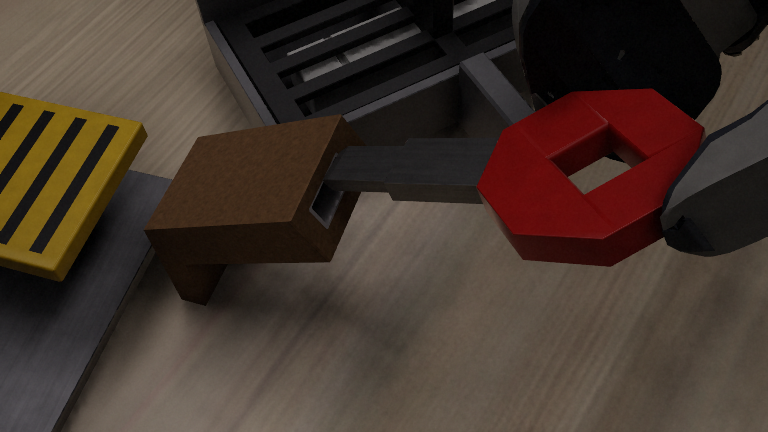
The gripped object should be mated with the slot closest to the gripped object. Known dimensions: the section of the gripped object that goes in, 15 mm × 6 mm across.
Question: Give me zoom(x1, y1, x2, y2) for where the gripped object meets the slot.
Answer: zoom(290, 0, 600, 310)
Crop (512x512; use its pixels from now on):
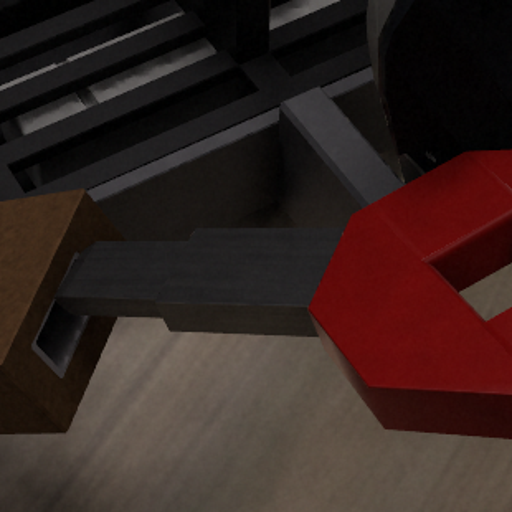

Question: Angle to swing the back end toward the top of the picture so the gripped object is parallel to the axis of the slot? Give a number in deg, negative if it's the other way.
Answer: +5.6

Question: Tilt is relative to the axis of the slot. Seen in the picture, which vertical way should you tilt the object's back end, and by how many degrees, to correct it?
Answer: Up, 5.6°

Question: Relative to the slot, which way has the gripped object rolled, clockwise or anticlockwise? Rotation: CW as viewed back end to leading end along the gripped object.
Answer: clockwise

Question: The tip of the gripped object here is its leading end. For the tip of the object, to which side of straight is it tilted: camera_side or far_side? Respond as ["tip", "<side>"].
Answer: ["tip", "camera_side"]

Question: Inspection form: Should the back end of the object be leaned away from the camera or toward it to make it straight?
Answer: The back end should be leaned 4.3° toward the camera.

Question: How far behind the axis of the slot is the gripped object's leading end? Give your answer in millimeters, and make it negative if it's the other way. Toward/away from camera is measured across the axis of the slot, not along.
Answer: -1.4

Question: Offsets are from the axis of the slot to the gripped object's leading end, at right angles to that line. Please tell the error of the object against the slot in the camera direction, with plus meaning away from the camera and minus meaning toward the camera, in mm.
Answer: -1.4 mm
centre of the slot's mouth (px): x=69, y=314
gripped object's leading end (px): x=69, y=277
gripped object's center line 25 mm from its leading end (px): x=214, y=279
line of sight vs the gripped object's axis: 53.5°
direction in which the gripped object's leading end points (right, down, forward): [-0.84, -0.04, 0.54]
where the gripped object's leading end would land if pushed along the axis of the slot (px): x=59, y=278
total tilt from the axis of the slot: 7.1°
